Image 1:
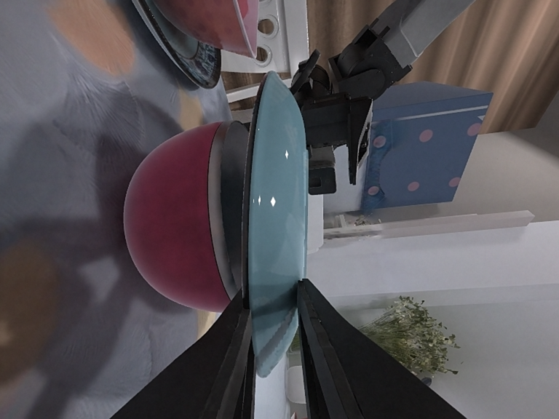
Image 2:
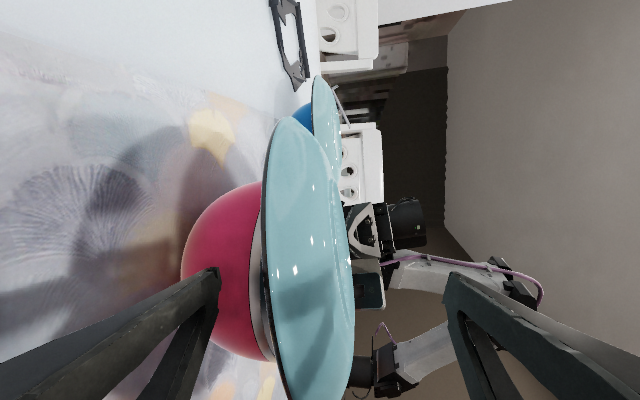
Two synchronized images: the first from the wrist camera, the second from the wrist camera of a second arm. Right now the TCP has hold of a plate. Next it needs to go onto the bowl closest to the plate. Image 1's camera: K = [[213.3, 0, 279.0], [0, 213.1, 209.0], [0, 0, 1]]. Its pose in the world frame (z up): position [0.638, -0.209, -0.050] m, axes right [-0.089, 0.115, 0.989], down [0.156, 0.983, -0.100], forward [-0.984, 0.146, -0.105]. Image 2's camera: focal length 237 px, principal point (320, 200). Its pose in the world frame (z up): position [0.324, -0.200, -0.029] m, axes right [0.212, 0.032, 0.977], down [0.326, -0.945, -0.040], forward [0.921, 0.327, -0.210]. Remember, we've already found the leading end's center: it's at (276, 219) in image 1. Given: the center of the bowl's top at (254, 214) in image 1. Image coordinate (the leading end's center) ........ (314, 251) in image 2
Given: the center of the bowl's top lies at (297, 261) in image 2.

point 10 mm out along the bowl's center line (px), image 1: (268, 212)
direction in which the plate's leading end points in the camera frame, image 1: [-0.99, -0.02, 0.11]
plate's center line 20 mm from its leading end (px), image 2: (342, 248)
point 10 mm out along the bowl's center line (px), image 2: (311, 262)
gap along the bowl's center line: 13.9 mm
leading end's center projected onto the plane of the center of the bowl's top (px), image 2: (295, 251)
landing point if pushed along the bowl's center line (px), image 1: (257, 221)

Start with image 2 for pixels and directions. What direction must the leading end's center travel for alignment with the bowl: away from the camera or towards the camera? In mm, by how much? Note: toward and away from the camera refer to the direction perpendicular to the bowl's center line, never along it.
away, 6.3 mm

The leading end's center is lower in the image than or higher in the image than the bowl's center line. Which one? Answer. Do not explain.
higher

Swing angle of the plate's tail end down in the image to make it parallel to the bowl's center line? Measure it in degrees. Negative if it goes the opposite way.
+7

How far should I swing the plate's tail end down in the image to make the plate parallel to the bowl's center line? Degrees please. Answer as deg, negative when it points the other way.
+7

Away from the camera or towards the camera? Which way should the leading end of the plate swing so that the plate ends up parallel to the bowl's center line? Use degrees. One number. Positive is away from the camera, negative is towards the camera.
+2

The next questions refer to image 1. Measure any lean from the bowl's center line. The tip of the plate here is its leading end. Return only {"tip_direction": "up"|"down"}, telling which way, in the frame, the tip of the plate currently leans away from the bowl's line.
{"tip_direction": "up"}

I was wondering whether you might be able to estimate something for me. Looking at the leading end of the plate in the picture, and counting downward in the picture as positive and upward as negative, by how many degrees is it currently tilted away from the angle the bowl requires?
-7°
